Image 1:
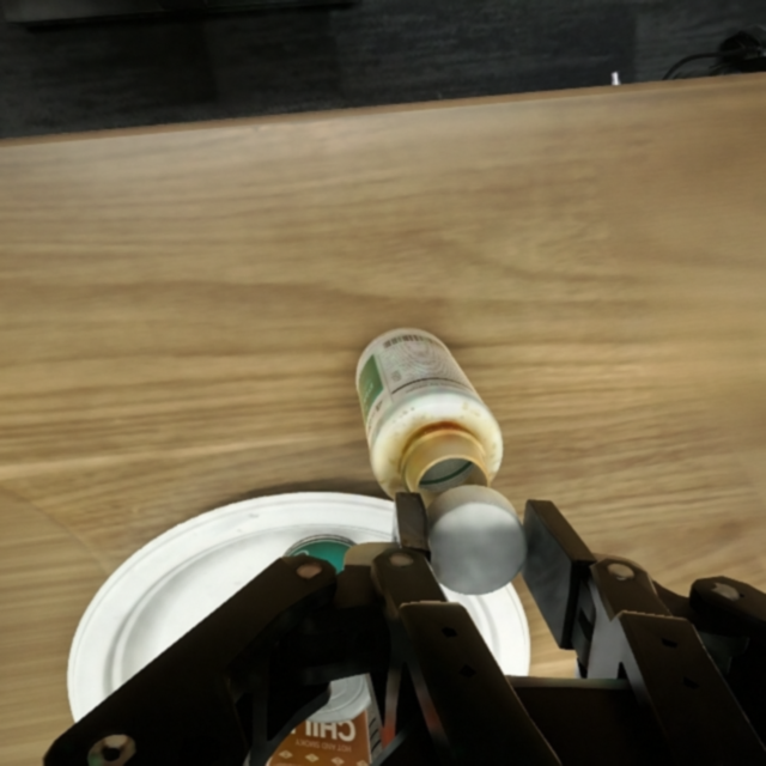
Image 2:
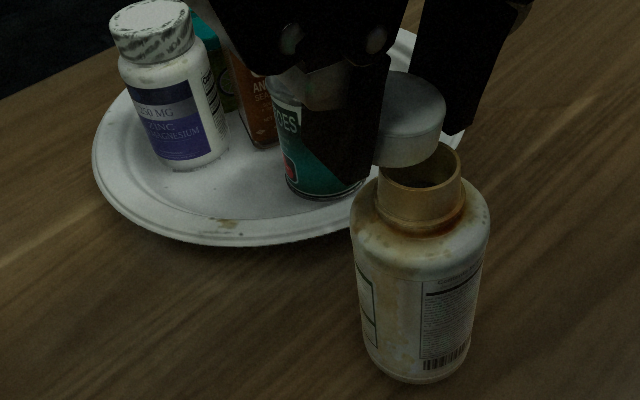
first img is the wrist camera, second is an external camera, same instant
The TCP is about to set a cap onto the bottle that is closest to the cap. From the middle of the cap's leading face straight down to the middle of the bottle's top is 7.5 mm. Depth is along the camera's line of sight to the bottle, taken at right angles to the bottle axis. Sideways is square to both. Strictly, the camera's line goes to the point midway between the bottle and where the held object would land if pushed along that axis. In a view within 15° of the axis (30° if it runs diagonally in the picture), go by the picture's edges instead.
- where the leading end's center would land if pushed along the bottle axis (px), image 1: (462, 515)
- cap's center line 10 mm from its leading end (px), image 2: (393, 104)

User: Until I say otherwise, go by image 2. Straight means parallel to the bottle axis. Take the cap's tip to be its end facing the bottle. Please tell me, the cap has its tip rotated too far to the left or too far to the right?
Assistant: Too far to the left.

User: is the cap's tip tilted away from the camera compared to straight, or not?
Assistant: yes

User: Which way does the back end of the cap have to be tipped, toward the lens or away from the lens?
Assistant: Away from the lens

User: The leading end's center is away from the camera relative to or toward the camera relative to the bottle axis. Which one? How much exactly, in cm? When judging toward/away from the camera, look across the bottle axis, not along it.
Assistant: away, 0.38 cm
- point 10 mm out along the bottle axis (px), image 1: (460, 509)
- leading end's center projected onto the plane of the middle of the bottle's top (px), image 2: (387, 153)
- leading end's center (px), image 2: (387, 132)
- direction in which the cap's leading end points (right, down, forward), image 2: [-0.05, 0.64, 0.77]
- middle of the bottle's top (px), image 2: (419, 162)
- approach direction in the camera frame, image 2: [0.11, 0.70, 0.70]
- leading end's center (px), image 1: (468, 531)
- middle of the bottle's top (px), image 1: (452, 489)
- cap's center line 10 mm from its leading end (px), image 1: (475, 548)
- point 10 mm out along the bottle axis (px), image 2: (420, 133)

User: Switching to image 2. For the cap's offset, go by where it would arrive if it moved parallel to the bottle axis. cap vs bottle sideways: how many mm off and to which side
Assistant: 8.7 mm, left

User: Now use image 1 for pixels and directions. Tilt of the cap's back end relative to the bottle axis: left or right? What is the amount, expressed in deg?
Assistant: 0°
